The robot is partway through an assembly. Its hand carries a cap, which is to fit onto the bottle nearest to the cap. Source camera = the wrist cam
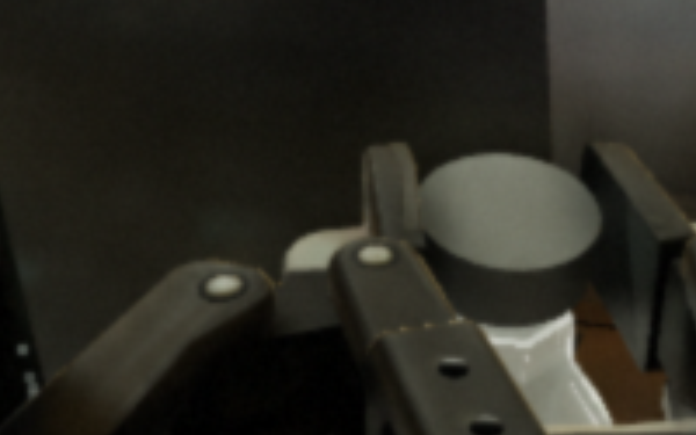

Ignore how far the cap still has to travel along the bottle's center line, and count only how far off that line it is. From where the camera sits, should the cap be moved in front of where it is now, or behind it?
in front
